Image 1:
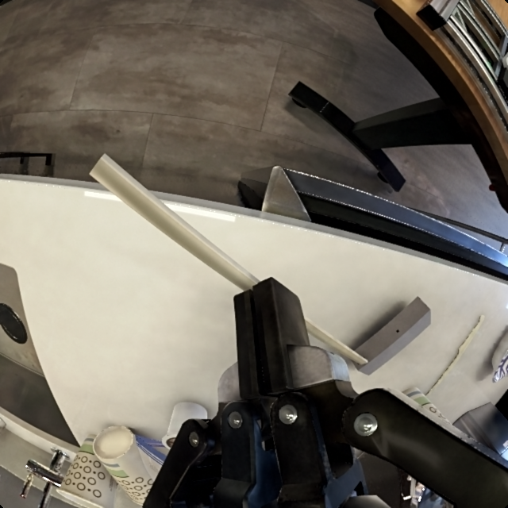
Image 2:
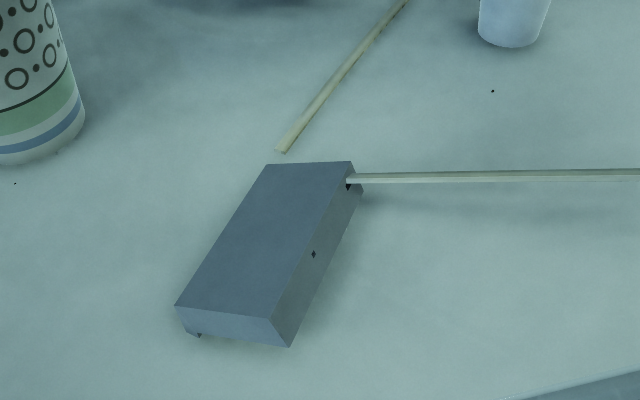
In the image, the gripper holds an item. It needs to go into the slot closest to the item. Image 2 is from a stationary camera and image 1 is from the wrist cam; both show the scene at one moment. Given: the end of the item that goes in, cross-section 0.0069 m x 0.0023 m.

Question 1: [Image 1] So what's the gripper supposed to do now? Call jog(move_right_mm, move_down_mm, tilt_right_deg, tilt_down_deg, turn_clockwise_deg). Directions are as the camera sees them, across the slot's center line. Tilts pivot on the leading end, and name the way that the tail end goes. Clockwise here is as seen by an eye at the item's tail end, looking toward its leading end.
jog(-2.7, -2.7, -1, 0, -21)

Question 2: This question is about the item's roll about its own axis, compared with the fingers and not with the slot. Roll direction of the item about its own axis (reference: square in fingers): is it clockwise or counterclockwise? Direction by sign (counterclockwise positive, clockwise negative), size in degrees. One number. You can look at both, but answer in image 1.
-2
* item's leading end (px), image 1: (364, 362)
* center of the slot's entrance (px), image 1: (361, 360)
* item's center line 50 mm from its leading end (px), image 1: (347, 351)
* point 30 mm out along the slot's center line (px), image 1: (351, 354)
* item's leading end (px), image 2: (349, 178)
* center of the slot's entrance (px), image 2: (349, 182)
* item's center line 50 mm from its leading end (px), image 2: (468, 177)
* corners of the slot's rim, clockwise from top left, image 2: (351, 173), (354, 178), (347, 191), (345, 185)
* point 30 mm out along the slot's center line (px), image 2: (416, 181)
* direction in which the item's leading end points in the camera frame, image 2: [-0.85, -0.01, 0.53]
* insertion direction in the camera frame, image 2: [-0.85, 0.00, 0.52]
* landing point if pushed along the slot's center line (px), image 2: (345, 178)
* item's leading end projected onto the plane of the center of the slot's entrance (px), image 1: (364, 362)
